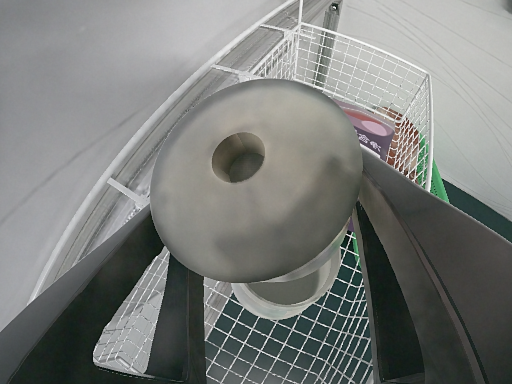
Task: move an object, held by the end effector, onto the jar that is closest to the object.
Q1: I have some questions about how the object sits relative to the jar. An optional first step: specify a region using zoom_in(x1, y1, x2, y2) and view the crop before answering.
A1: zoom_in(160, 110, 410, 360)
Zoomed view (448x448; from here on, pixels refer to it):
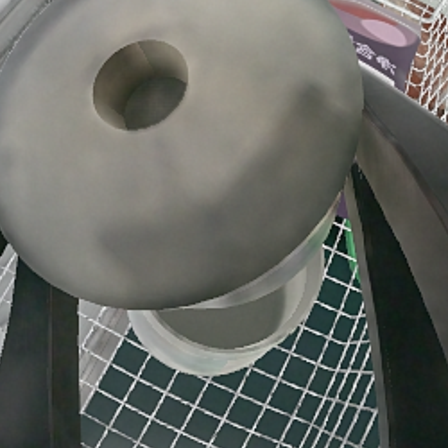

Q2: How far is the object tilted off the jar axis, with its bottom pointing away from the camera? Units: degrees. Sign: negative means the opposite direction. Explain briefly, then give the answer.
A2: Bottom at (208, 174)
30 mm back along its center line: (156, 106)
If it were straight, that would be at (221, 84)
The difference has a component of 32.6 px closer to the camera
At about 6.63 px/mm, that's 32.6 / 6.63 = 4.9 mm
Its rear end leans asin(4.9 / 30) = 9° that way, so its bottom points farther from the camera
So: 9

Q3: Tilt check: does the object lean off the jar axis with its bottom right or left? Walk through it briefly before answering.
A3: Bottom at (208, 174)
30 mm back along its center line: (156, 106)
If it were straight, that would be at (221, 84)
The difference has a component of 55.6 px left
At about 7.73 px/mm, that's 55.6 / 7.73 = 7.2 mm
Its rear end leans asin(7.2 / 30) = 14° that way, so its bottom points right
So: right

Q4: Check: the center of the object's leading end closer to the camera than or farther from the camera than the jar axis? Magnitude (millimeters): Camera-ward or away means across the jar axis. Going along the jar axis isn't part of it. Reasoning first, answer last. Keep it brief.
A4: Bottom at (208, 174), jar at (231, 256)
Gap along the axis ≈ 24.6 mm
Pushed straight on, it lands at (202, 214)
Its miss has a component of 32.1 px farther from the camera
Scale that way ≈ 4.05 px/mm
Offset = 32.1 / 4.05 = 7.9 mm
So: farther, 7.9 mm
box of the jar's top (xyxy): [133, 166, 325, 353]
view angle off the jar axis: 14 degrees
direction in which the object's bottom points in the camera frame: [0.30, 0.35, 0.89]
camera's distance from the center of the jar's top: 10.4 cm
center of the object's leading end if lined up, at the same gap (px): (246, 227)
